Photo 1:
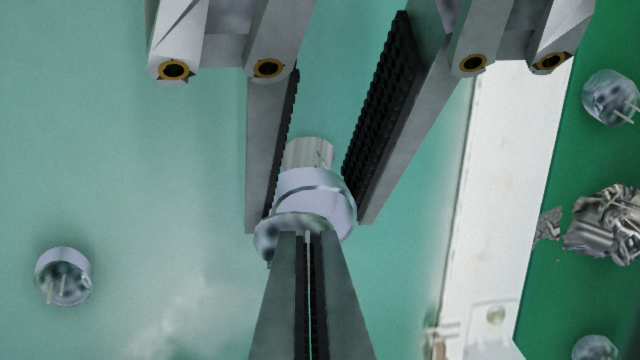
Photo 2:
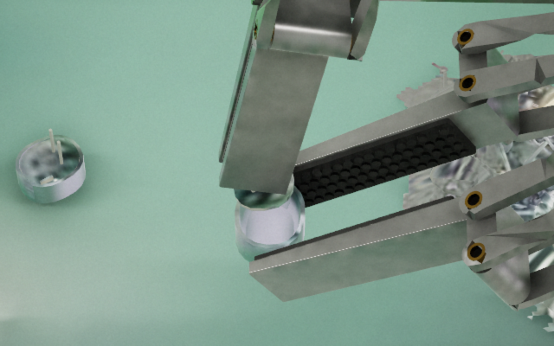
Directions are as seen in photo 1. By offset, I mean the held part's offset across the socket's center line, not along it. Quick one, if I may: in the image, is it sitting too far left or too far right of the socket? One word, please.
left

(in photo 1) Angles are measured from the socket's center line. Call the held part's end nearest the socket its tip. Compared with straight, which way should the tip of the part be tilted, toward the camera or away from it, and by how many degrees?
Away from the camera, 4.4°

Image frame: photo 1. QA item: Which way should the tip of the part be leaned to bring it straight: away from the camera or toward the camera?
The tip should be leaned 4.4° away from the camera.

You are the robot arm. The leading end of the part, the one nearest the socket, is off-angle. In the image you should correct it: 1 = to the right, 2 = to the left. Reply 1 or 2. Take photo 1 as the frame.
2

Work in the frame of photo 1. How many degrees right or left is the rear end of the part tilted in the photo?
12.9° left.

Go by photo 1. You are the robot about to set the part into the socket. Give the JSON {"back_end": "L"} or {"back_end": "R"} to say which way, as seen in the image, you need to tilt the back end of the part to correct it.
{"back_end": "R"}
